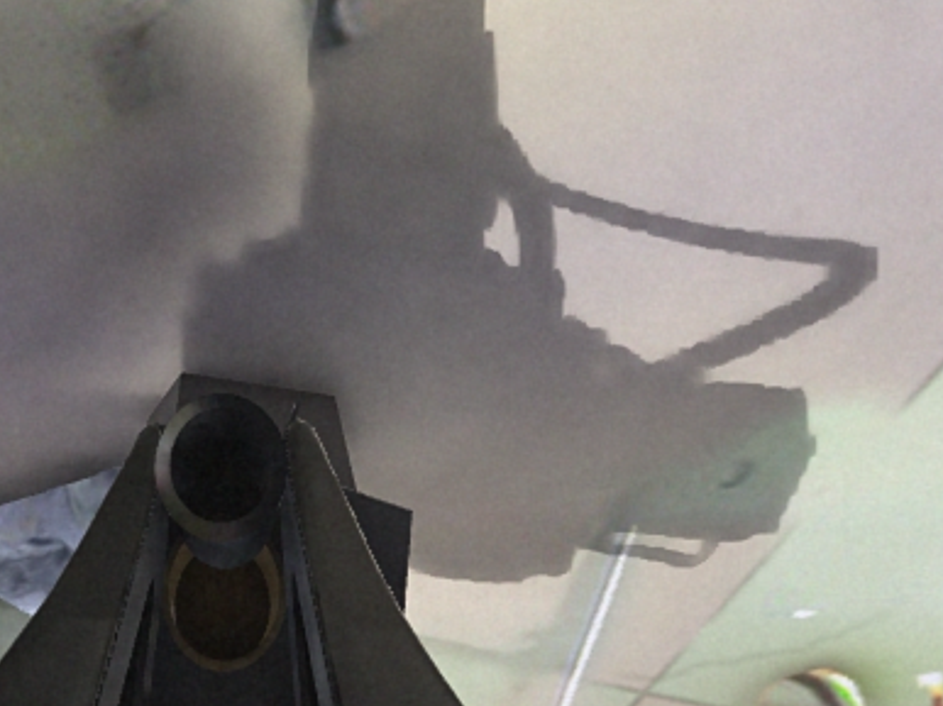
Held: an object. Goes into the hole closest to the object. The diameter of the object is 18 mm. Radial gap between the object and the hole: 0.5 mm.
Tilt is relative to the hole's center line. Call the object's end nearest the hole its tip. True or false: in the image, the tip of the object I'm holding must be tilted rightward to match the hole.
False
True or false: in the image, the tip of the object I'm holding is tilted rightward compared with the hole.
True
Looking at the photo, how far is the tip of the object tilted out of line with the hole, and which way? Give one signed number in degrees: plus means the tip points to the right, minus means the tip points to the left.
2°
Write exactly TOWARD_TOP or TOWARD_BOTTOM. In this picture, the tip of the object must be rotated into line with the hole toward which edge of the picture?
TOWARD_BOTTOM
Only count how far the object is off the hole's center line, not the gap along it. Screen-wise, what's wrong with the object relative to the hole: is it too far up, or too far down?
It's too far up on the screen.
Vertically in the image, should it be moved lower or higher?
Lower
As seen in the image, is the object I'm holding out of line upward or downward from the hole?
upward
